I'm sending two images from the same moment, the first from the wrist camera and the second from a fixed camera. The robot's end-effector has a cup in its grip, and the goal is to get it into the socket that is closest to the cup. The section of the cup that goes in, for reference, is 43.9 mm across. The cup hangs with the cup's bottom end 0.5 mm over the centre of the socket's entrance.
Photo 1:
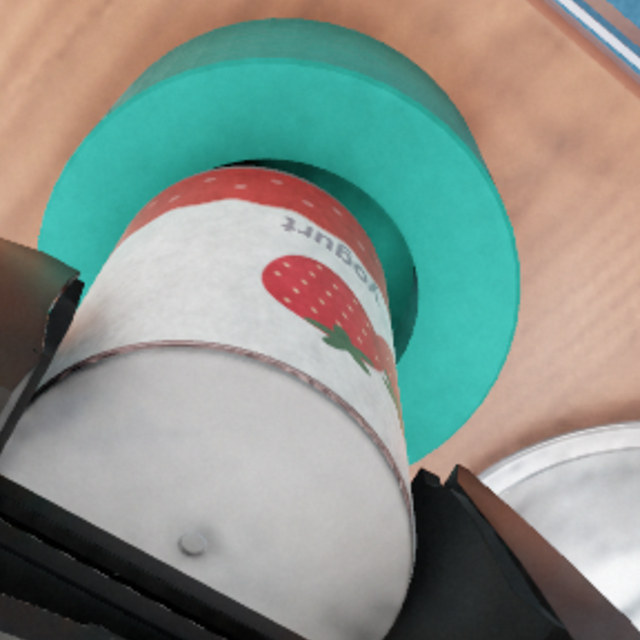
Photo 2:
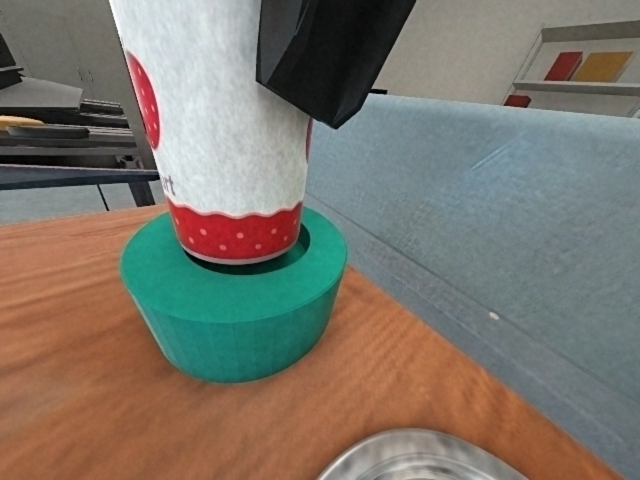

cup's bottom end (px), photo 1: (247, 294)
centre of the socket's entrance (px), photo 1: (269, 297)
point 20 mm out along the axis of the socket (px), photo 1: (260, 360)
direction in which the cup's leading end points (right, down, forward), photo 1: [0.14, -0.33, 0.93]
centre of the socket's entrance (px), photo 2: (252, 233)
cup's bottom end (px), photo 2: (244, 229)
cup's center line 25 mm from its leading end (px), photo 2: (240, 165)
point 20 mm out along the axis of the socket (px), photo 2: (250, 184)
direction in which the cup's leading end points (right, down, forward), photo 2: [-0.15, 0.83, 0.53]
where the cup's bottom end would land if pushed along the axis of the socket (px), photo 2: (244, 230)
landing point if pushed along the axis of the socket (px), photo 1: (247, 292)
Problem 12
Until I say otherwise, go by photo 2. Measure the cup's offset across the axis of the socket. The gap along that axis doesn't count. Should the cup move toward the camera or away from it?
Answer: toward
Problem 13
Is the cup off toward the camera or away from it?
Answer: away
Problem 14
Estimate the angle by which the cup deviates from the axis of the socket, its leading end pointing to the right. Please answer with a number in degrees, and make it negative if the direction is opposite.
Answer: 0
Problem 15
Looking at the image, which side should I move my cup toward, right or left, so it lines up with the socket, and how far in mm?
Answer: Right, 2.9 mm
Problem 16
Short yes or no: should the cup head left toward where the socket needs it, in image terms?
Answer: No
